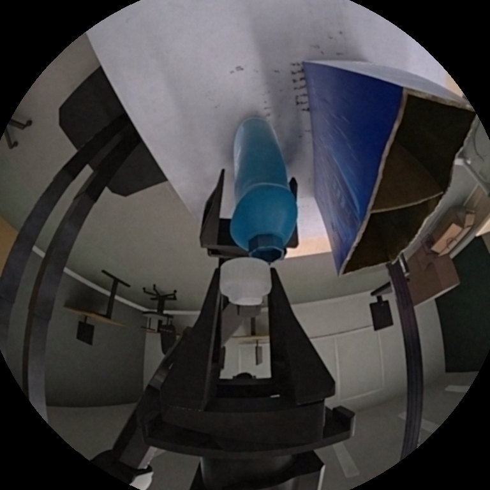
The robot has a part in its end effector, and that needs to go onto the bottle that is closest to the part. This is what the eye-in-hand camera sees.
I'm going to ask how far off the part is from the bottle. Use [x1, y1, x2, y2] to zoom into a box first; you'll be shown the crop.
[160, 190, 320, 350]
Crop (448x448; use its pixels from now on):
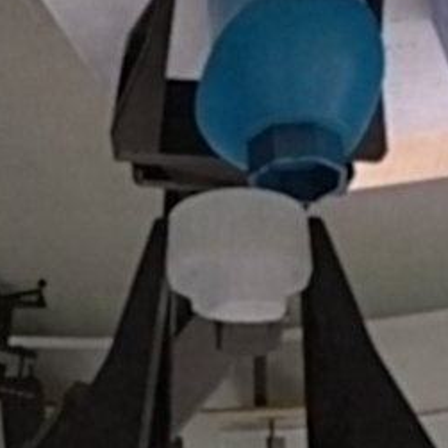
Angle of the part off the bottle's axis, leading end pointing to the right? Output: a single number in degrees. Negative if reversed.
0
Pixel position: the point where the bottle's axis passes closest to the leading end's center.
(301, 233)
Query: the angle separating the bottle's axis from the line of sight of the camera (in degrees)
61
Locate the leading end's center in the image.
(238, 223)
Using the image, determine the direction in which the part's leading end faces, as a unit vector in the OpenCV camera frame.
[-0.01, -0.83, 0.56]
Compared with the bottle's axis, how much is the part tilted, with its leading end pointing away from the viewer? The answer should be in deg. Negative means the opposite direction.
1
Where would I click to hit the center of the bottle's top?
(297, 183)
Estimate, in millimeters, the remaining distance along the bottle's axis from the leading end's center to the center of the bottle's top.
14 mm
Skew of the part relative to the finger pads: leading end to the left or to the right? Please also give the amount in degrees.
0 degrees
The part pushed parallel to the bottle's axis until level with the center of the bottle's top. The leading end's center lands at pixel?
(237, 170)
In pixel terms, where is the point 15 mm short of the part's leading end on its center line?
(239, 285)
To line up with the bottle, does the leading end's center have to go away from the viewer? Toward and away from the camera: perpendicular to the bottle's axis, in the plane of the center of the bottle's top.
yes
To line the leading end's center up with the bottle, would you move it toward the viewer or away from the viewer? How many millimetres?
8 mm away
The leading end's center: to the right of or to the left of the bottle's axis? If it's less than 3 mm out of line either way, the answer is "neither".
left
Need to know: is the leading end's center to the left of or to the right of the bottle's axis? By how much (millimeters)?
15 mm left
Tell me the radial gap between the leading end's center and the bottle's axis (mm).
17
